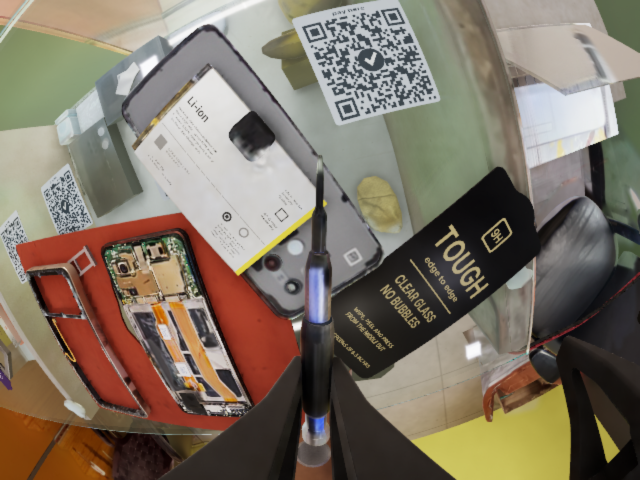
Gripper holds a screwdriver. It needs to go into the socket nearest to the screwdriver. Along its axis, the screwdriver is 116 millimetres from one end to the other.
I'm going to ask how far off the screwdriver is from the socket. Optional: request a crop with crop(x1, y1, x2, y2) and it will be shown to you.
crop(250, 350, 380, 480)
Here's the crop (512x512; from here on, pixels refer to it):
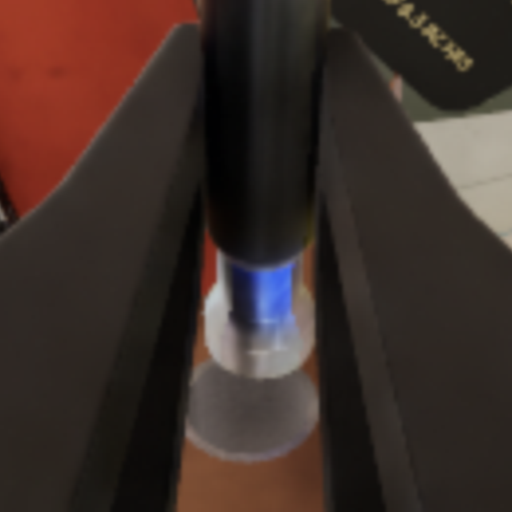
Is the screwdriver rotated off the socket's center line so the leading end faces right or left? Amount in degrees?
3° left
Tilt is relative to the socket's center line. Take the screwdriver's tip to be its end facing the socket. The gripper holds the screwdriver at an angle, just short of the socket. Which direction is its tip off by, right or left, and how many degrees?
Left, 3 degrees
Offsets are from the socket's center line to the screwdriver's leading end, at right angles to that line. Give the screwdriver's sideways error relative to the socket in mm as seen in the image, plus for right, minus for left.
+2 mm
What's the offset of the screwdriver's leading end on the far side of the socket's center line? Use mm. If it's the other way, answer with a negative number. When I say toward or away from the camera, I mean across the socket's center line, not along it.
-6
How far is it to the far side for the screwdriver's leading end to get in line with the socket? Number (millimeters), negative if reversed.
6
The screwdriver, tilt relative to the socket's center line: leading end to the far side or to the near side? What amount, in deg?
0°
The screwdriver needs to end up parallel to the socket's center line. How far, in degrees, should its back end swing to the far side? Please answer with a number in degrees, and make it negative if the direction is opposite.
0
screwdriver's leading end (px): (259, 339)
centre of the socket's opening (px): (247, 404)
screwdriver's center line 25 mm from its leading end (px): (261, 211)
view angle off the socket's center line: 29°
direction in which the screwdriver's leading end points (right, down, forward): [-0.01, 0.95, 0.32]
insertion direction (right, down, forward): [0.04, 0.94, 0.34]
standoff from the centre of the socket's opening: 27 mm
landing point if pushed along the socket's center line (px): (269, 439)
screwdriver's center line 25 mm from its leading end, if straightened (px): (247, 213)
